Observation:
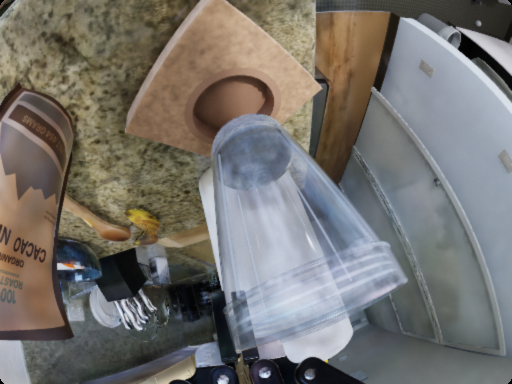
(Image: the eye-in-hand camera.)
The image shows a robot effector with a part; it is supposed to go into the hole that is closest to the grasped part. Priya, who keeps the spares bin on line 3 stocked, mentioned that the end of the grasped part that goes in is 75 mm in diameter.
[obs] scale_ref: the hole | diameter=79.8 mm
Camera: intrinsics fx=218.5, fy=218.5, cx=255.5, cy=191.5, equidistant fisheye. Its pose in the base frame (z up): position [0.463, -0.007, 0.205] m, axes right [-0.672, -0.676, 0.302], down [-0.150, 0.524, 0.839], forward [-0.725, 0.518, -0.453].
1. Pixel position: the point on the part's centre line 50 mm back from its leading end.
[265, 182]

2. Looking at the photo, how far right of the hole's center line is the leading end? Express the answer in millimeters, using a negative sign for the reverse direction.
1

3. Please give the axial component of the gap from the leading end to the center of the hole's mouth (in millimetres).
31 mm

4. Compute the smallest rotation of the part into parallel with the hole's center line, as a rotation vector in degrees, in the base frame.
[-8, -11, 0]

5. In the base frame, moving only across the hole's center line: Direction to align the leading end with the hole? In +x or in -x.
+x

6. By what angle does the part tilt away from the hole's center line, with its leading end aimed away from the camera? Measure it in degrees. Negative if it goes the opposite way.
14

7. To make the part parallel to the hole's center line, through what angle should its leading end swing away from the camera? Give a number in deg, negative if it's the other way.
-14

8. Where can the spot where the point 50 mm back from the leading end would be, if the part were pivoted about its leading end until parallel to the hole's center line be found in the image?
[266, 191]

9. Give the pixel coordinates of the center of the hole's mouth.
[234, 111]

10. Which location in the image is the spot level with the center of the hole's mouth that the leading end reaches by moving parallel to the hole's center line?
[240, 124]

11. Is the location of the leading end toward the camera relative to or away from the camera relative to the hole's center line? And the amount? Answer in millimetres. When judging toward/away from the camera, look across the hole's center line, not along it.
away, 20 mm

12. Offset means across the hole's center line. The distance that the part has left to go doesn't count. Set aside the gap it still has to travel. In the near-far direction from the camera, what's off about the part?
It's too far from the camera.

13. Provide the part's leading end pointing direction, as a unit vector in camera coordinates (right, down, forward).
[-0.27, -0.71, 0.65]

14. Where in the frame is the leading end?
[249, 146]

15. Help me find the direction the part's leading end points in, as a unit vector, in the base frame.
[-0.19, 0.15, -0.97]

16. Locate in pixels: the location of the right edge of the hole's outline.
[273, 97]

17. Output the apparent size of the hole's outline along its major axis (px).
84 px

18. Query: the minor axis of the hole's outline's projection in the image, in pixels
62 px

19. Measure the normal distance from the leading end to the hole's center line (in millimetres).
20 mm
